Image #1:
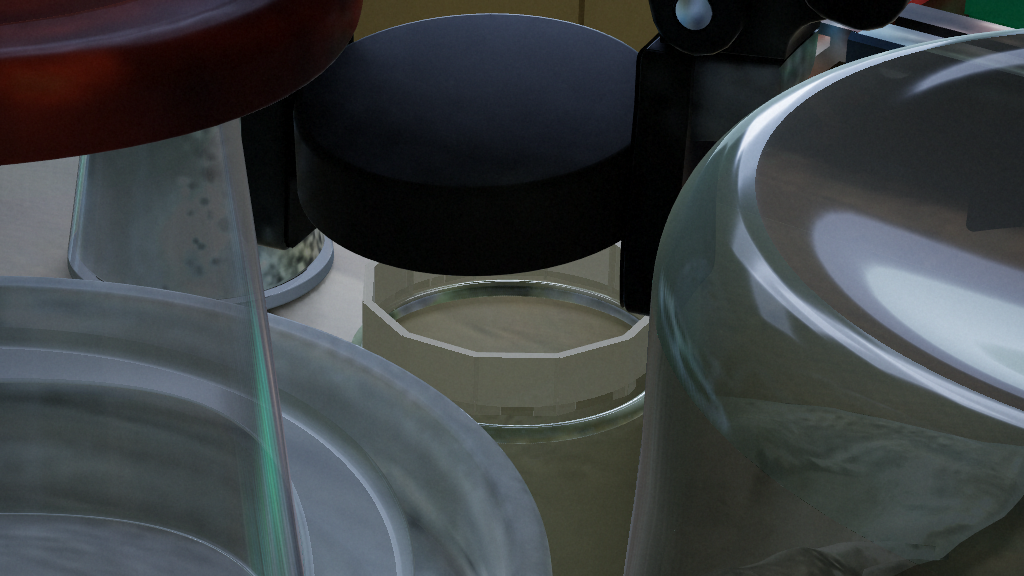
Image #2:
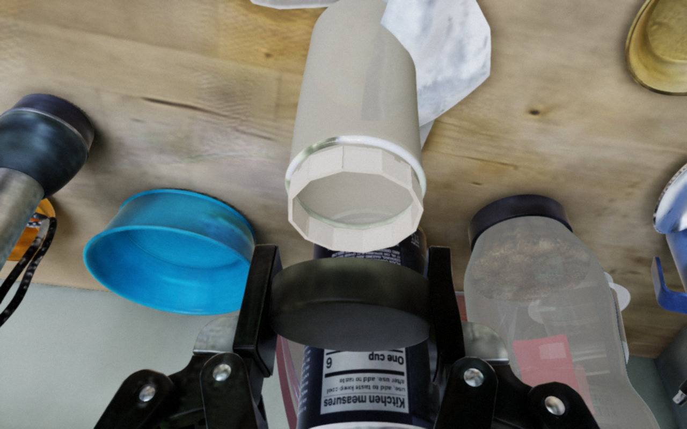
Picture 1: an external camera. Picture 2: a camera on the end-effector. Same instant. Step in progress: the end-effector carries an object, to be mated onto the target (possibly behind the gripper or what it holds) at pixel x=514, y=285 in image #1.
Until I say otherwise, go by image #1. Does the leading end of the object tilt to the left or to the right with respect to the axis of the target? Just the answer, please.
right

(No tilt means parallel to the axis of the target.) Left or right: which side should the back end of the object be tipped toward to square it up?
Right

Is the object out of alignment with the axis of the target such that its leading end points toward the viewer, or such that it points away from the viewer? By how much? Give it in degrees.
away, 7°

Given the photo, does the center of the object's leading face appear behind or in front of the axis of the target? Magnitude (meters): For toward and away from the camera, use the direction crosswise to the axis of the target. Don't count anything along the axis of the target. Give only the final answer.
in front, 0.010 m

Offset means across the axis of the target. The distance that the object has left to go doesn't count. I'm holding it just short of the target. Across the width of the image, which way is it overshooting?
To the left.
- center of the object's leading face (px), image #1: (482, 179)
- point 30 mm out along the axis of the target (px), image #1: (519, 93)
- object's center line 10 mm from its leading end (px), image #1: (480, 115)
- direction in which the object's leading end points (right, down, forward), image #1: [0.02, 0.83, 0.56]
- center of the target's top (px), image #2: (354, 215)
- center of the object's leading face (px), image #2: (351, 290)
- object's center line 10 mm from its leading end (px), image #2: (350, 320)
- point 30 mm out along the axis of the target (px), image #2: (352, 296)
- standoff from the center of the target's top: 0.022 m
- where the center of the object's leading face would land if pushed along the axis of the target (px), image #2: (353, 235)
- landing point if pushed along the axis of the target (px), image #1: (479, 317)

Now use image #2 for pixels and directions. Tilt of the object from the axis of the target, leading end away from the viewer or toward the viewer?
toward
